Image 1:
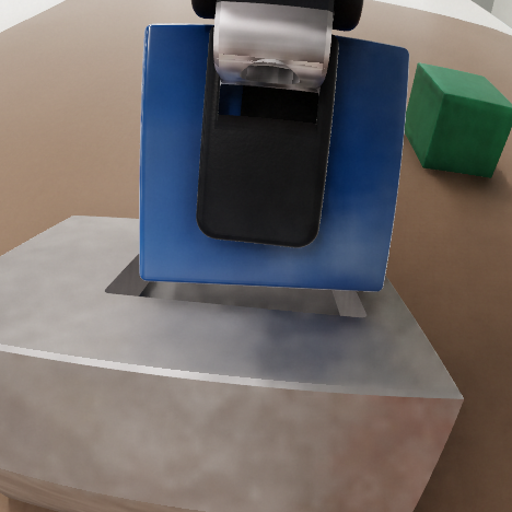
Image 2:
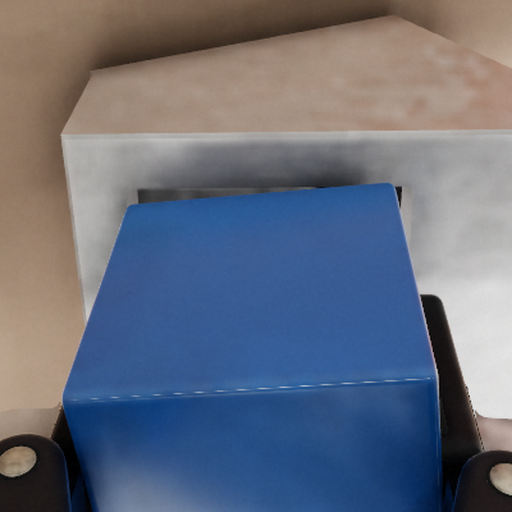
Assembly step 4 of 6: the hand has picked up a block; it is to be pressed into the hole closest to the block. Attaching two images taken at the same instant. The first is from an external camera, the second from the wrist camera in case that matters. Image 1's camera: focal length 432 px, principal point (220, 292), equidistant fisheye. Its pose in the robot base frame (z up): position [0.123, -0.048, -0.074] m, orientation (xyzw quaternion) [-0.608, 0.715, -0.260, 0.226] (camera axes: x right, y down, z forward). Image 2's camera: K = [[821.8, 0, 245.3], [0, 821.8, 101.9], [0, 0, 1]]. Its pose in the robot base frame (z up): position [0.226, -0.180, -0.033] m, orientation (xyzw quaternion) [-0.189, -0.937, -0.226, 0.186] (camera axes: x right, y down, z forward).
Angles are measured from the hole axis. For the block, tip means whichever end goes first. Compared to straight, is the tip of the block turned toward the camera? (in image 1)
Yes

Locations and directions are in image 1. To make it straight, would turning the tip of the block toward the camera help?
No

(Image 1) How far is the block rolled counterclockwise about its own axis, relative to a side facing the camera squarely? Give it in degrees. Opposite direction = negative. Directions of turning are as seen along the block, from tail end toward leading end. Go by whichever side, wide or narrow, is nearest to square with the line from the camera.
+5

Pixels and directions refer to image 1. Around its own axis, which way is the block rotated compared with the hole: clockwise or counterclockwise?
Counterclockwise

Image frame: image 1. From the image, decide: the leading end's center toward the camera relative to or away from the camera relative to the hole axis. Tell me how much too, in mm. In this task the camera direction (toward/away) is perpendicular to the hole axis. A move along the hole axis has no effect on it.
0.7 mm toward

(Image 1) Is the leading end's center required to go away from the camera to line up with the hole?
Yes
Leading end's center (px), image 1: (256, 253)
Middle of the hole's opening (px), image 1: (242, 262)
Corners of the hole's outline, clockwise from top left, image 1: (163, 228), (333, 243), (368, 318), (102, 292)
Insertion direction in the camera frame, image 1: [-0.06, 0.92, 0.39]
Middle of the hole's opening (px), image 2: (270, 305)
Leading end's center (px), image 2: (273, 300)
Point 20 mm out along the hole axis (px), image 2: (270, 376)
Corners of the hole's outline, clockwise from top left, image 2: (125, 188), (413, 186), (399, 409), (145, 409)
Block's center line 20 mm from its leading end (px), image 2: (270, 373)
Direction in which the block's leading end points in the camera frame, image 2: [0.05, -0.41, 0.91]
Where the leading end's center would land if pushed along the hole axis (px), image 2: (273, 291)
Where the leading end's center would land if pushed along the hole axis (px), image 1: (255, 263)

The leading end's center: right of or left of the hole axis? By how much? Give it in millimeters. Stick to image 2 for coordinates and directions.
0.6 mm right
